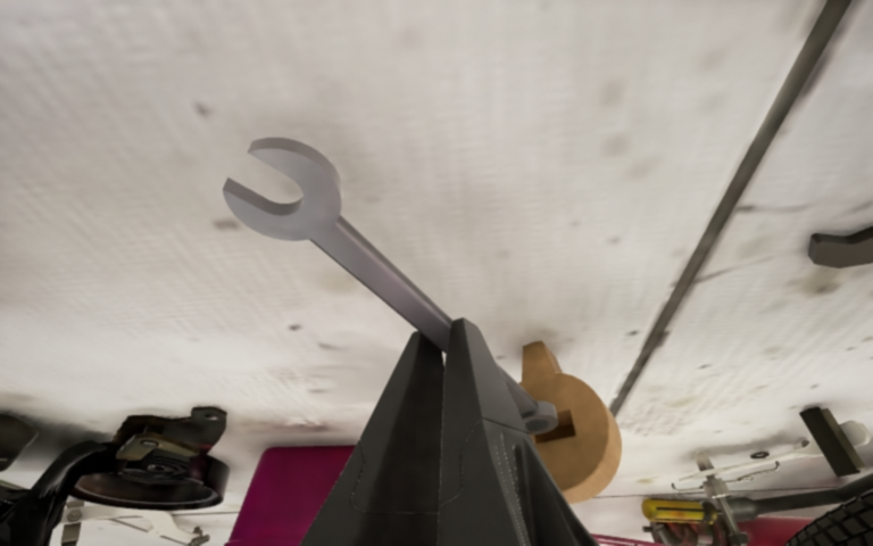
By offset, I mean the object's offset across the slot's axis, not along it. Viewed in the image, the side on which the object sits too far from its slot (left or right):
Right
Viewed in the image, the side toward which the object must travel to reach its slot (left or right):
Left
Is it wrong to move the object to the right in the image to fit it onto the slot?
Yes
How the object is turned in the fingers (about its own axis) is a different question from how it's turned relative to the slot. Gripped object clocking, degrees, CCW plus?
+9°
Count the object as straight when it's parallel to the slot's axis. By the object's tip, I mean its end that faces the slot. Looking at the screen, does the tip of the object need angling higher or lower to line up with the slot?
Higher
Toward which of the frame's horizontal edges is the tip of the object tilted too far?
Toward the bottom edge
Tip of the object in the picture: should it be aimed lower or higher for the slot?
higher
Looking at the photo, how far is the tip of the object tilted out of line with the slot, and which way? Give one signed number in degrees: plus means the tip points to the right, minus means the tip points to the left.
2°
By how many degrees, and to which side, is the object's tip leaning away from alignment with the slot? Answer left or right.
2 degrees, right
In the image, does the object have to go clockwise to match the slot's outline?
Yes.
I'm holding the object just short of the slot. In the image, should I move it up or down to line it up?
up
